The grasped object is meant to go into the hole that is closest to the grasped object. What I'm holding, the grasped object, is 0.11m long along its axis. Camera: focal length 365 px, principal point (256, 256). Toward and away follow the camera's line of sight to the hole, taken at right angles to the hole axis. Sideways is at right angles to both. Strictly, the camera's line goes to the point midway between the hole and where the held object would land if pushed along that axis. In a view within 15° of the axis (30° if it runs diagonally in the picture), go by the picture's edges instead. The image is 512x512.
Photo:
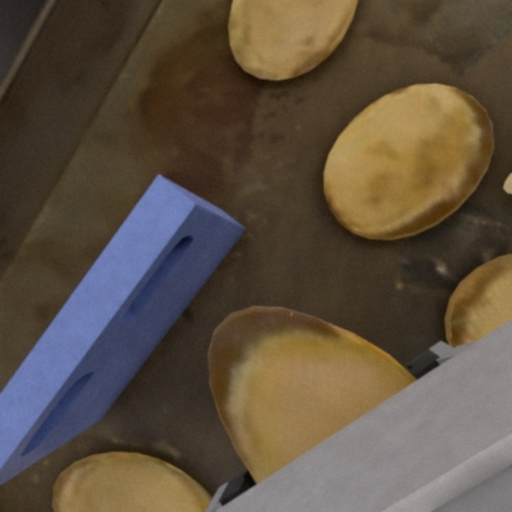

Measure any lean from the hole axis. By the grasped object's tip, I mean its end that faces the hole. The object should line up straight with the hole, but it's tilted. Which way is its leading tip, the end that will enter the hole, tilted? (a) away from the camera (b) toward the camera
b

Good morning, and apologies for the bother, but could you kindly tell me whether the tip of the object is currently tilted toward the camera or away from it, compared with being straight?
Toward

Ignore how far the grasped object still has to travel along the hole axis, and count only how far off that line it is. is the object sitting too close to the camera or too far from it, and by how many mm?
too close to the camera, 8.9 mm

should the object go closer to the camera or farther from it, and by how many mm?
farther from the camera, 8.9 mm

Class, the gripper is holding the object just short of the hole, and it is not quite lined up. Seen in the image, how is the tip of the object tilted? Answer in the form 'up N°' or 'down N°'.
up 6°

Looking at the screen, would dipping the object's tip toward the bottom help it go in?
Yes

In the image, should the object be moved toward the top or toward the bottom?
Bottom

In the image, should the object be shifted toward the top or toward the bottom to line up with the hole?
Toward the bottom

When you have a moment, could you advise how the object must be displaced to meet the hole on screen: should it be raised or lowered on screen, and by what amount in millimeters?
Lowered, 4.3 mm
